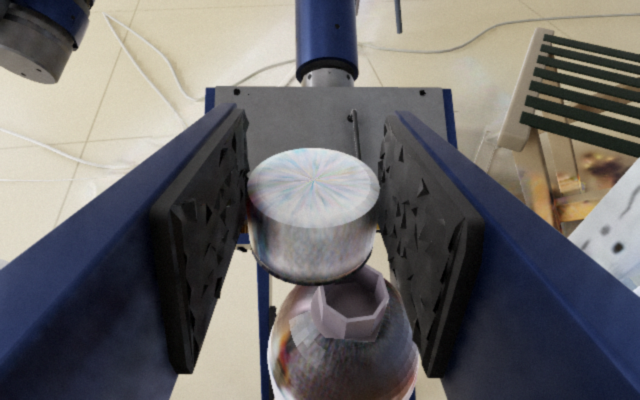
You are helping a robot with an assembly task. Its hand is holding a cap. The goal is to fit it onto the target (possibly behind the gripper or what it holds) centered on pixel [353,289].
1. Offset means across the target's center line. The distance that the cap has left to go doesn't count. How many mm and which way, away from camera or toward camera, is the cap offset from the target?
12.6 mm toward the camera.

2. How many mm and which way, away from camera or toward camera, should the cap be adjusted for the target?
12.6 mm away from the camera.

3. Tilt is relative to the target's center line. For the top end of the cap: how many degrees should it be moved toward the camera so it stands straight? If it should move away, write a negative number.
+8°

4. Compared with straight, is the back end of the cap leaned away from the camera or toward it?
Away from the camera

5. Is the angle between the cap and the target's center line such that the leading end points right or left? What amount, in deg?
Right, 1 degree
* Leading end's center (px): [311, 236]
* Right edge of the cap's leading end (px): [373, 243]
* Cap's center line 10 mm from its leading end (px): [312, 207]
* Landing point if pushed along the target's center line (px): [310, 315]
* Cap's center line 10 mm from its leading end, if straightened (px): [312, 211]
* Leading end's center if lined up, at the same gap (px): [369, 207]
